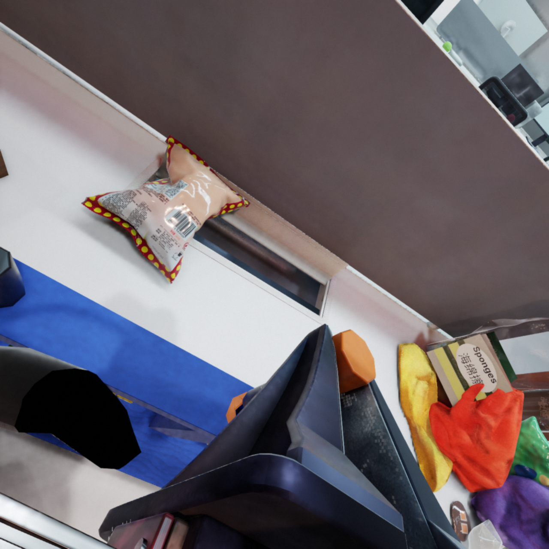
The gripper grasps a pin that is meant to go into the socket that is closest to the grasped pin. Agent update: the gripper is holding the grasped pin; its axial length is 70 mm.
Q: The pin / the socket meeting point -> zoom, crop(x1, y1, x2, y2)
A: crop(180, 360, 280, 460)
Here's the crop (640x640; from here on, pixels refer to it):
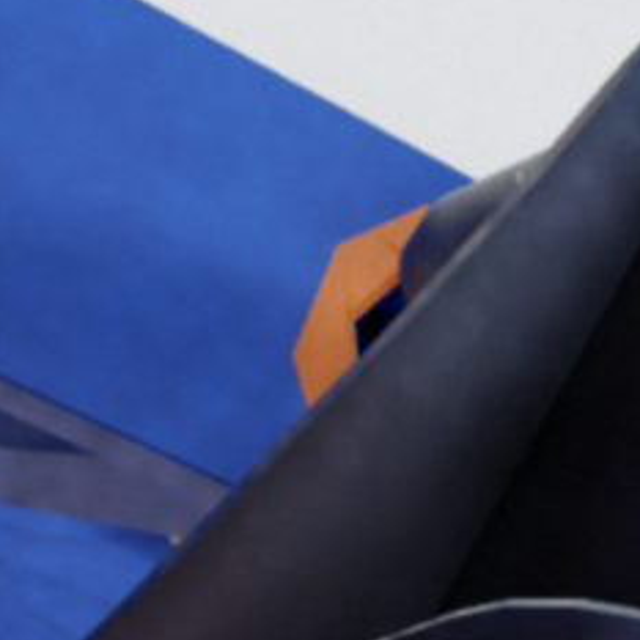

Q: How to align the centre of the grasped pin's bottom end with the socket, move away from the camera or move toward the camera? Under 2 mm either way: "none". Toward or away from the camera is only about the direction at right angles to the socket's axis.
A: away

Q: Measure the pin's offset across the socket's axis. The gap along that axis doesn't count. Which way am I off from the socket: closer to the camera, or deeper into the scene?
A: Closer to the camera.

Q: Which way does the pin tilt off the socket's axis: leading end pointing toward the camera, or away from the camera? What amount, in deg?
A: toward, 12.9°

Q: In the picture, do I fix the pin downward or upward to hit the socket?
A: Fix it downward in the picture.

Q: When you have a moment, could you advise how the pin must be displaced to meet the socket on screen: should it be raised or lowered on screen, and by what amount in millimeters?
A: Lowered, 5.8 mm

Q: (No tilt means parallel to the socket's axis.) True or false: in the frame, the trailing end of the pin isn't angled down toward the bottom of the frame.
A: True

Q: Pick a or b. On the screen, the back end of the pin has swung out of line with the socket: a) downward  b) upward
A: b
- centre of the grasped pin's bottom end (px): [429, 275]
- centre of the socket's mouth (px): [422, 353]
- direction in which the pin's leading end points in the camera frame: [-0.66, 0.51, 0.55]
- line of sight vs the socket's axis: 25.1°
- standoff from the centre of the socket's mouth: 13.9 mm
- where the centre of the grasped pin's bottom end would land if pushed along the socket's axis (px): [360, 283]
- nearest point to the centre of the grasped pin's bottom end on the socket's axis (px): [496, 350]
